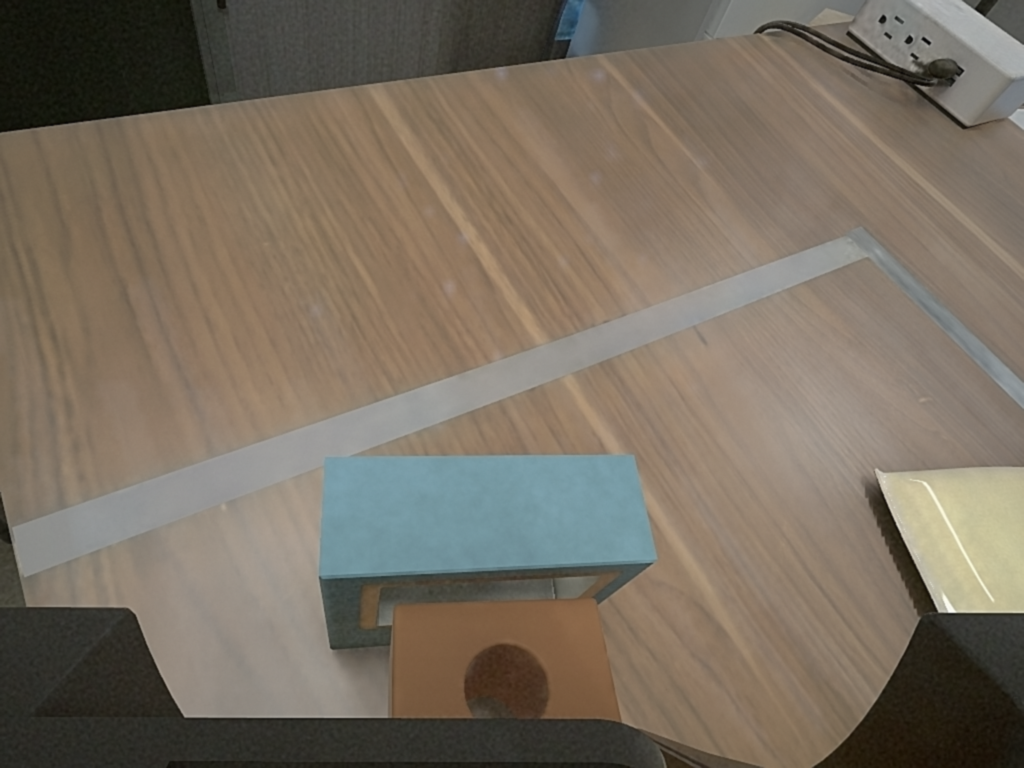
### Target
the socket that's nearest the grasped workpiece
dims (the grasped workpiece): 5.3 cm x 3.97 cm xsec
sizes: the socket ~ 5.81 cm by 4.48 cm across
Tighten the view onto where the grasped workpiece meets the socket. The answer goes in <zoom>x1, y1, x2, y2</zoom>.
<zoom>220, 298, 690, 768</zoom>
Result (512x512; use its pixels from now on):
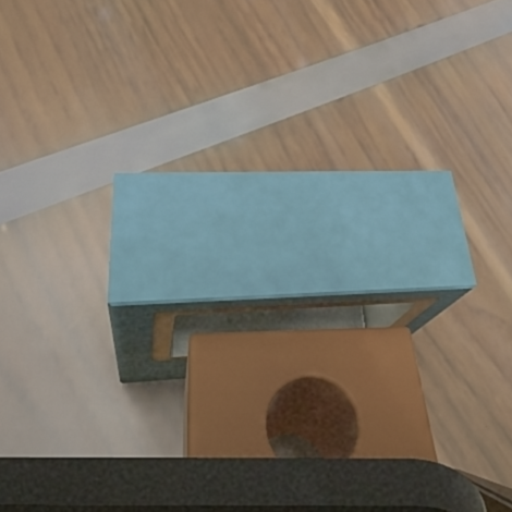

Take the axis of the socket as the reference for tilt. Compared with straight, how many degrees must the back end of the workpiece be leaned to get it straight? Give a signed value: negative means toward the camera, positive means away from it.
+12°

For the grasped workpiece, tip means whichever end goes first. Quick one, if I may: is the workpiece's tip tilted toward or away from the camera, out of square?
Away

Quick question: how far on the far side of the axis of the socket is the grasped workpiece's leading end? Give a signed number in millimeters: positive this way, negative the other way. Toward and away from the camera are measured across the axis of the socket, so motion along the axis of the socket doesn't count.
0.6

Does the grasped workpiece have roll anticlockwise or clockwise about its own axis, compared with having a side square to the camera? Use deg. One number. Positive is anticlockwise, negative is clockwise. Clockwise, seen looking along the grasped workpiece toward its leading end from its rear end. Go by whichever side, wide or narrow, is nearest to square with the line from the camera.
-10

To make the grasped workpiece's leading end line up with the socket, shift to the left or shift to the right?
Left

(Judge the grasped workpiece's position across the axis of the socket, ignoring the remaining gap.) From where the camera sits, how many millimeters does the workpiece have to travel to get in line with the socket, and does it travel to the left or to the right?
0.9 mm, to the left
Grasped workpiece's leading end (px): [291, 362]
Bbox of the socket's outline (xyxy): [169, 302, 417, 357]
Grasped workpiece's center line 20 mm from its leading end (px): [298, 446]
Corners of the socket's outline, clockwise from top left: [174, 315], [417, 302], [368, 344], [169, 357]
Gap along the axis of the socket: 7.7 mm
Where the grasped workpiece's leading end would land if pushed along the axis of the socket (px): [288, 331]
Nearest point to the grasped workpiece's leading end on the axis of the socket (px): [287, 362]
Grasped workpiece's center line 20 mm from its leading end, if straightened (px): [298, 449]
